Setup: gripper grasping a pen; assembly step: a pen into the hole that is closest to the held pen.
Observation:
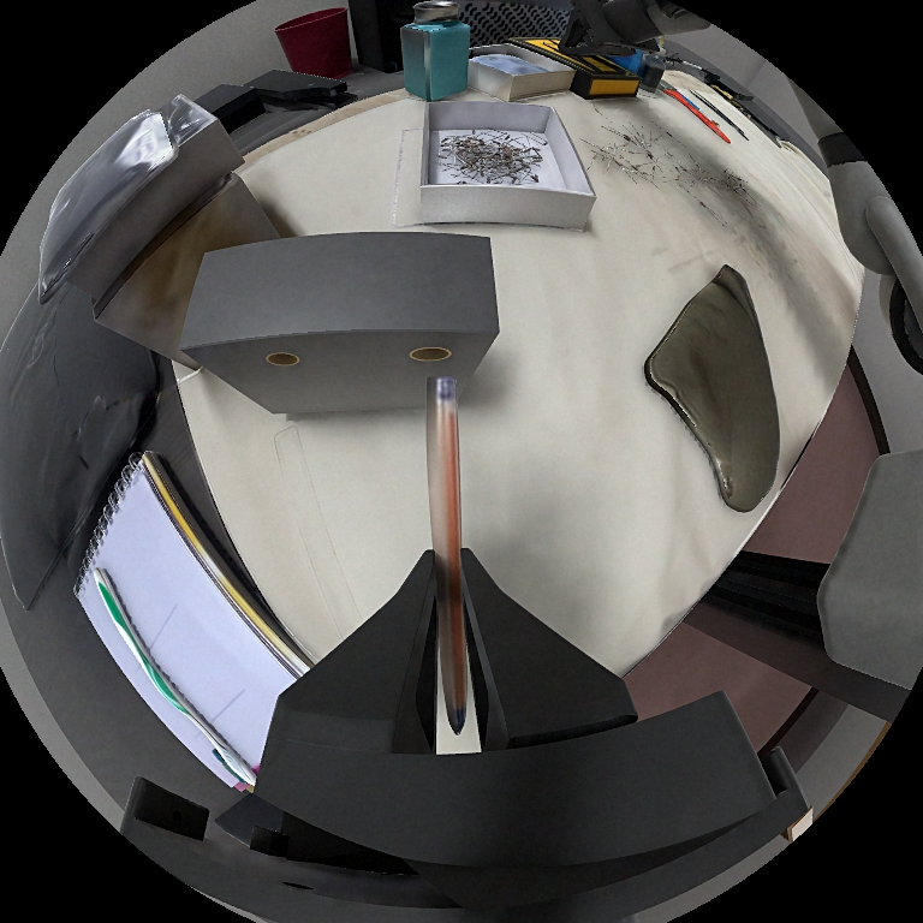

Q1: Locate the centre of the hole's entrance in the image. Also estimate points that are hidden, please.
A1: [430, 354]
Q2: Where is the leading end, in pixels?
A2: [441, 377]
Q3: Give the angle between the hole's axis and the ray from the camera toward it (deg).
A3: 67
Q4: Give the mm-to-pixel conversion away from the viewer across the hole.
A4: 1.2
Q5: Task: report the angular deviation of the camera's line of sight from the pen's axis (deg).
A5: 82
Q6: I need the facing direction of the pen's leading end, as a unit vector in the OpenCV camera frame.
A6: [-0.03, -1.00, -0.09]
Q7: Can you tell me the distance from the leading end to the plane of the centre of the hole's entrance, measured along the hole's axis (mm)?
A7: 8.0
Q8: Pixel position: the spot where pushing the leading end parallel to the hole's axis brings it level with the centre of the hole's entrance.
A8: [440, 354]
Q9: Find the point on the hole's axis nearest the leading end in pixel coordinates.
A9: [430, 377]
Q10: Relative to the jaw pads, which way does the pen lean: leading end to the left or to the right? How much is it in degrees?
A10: 1° right
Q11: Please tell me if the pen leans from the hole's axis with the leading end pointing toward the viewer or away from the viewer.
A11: Toward
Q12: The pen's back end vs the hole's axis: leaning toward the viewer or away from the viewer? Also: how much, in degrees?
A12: 10° away
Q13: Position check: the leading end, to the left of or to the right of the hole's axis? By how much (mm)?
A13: 3.3 mm right
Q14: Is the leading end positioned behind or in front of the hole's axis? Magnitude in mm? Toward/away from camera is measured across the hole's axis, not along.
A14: 0.3 mm behind
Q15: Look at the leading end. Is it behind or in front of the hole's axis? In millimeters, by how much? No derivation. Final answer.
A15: 0.3 mm behind
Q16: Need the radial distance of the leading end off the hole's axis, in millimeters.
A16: 3.3
